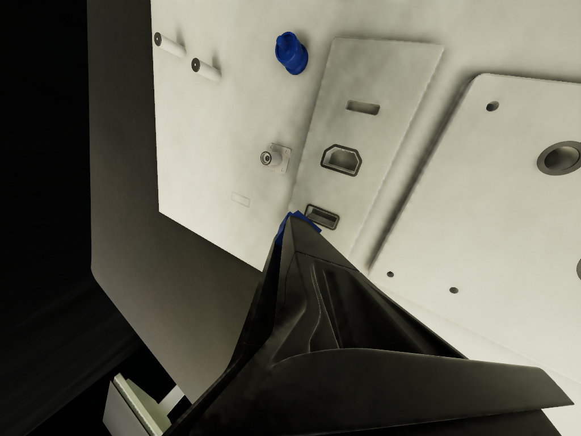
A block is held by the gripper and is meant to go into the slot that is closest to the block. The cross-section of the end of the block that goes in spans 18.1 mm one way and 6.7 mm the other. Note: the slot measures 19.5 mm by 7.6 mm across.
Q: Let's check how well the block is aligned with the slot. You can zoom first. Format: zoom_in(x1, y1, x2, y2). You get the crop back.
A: zoom_in(270, 180, 370, 280)
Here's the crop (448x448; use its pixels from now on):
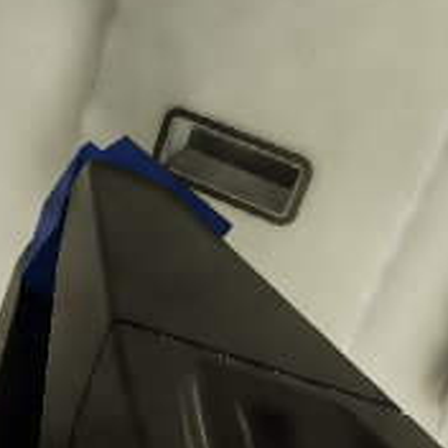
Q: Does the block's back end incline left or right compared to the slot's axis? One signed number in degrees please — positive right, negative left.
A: -1
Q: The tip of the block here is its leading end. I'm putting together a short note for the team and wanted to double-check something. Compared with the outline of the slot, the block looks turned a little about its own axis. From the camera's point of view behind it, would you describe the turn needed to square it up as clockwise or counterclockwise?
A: Counterclockwise
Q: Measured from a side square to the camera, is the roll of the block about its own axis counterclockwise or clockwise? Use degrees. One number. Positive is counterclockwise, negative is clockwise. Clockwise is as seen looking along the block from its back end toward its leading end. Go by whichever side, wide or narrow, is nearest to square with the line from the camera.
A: 9
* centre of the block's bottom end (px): (165, 197)
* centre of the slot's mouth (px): (228, 166)
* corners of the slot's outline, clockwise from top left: (175, 118), (300, 169), (282, 215), (161, 163)
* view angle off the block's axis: 31°
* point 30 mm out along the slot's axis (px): (151, 234)
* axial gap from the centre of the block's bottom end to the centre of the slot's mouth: 16.8 mm
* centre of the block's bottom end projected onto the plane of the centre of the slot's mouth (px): (206, 164)
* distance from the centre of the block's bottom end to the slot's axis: 3.4 mm
